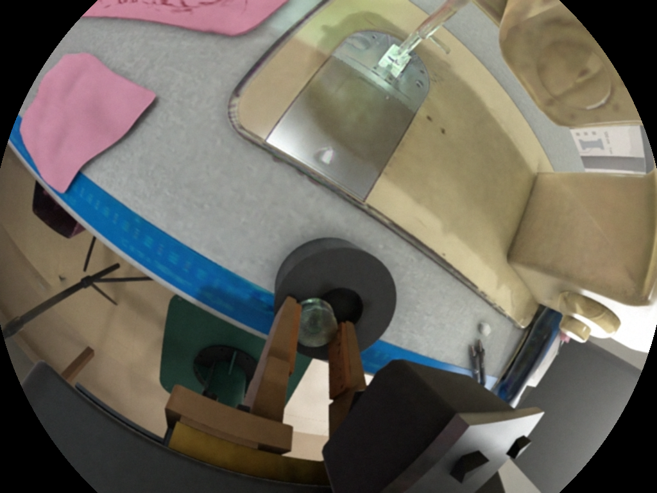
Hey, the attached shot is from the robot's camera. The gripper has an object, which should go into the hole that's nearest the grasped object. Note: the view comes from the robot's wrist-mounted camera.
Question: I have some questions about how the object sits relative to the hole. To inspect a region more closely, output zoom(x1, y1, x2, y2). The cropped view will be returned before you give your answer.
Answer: zoom(240, 220, 410, 390)
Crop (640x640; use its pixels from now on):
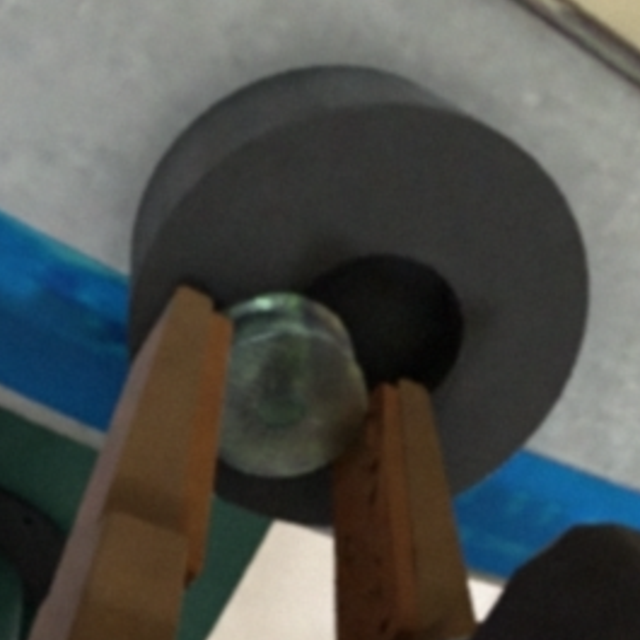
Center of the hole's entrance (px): (373, 341)
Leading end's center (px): (273, 363)
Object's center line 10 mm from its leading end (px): (280, 405)
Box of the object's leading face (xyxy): [192, 292, 352, 429]
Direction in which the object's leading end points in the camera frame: [-0.14, -0.21, 0.97]
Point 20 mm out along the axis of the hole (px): (417, 420)
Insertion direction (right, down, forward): [-0.20, -0.20, 0.96]
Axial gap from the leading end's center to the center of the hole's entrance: 1.5 mm
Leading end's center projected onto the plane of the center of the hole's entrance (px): (271, 358)
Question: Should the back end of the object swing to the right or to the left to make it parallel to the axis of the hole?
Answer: Right
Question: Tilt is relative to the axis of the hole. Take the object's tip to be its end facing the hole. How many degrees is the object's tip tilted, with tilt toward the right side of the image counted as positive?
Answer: 3°
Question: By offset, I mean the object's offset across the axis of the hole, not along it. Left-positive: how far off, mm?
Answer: 13.1 mm
